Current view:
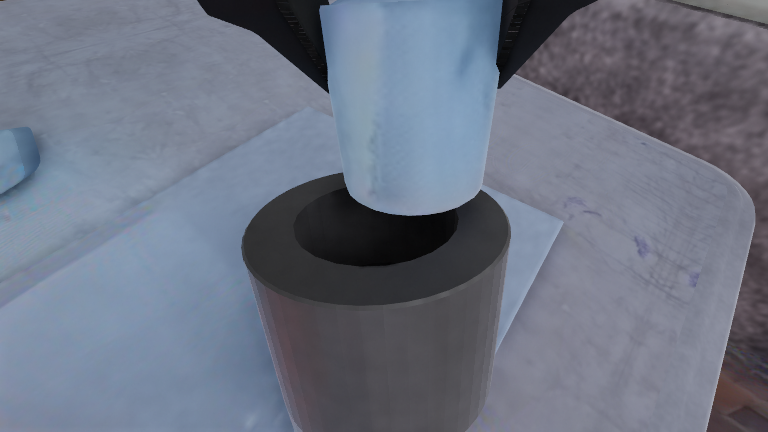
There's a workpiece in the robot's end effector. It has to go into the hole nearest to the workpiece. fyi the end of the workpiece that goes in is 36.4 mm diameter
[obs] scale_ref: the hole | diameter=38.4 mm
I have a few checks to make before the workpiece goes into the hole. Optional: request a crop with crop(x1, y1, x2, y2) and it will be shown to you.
crop(210, 10, 570, 370)
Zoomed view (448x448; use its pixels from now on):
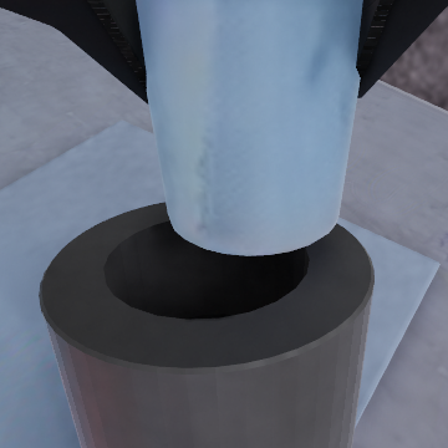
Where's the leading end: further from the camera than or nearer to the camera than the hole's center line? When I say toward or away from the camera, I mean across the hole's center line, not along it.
Further
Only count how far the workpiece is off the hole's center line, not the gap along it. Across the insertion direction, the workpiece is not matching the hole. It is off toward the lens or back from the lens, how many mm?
Back from the lens, 8.5 mm.
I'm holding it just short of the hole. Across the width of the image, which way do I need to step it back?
To the left.
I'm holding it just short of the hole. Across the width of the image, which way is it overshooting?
To the right.
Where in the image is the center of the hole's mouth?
[206, 257]
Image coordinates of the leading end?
[252, 218]
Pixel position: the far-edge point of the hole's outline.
[208, 214]
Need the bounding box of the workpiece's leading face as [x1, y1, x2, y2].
[170, 188, 337, 259]
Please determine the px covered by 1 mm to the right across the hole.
5.2
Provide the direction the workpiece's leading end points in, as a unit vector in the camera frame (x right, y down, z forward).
[0.05, 0.87, 0.49]
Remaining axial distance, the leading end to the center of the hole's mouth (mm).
3.7 mm
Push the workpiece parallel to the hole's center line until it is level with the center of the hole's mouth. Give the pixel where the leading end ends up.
[253, 234]
